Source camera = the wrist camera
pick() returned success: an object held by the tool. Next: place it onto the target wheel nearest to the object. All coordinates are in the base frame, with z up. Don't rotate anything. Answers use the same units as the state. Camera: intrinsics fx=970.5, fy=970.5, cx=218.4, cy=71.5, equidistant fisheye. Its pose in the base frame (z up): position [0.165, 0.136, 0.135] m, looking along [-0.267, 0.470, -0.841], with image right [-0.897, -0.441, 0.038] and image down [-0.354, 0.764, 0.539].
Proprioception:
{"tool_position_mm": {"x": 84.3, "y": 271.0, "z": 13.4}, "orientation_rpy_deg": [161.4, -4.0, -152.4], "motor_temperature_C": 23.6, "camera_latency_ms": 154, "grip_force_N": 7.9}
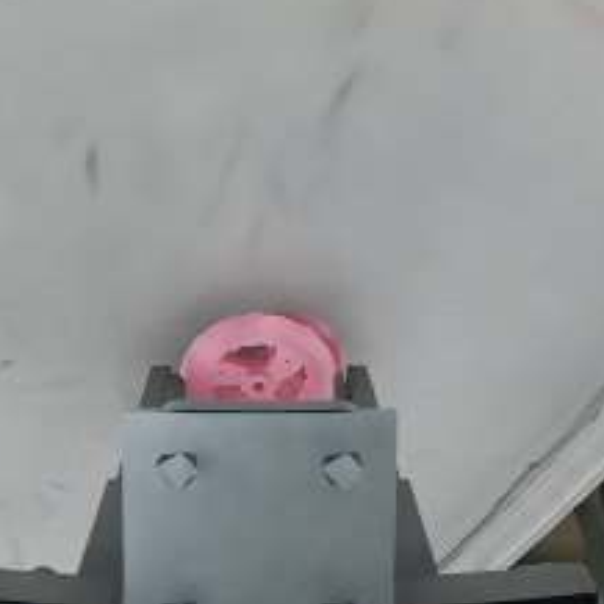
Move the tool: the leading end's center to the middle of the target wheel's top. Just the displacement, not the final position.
{"x": -5.9, "y": 5.0, "z": -5.0}

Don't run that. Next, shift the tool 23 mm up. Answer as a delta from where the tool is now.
{"x": 0.0, "y": 0.0, "z": 23.0}
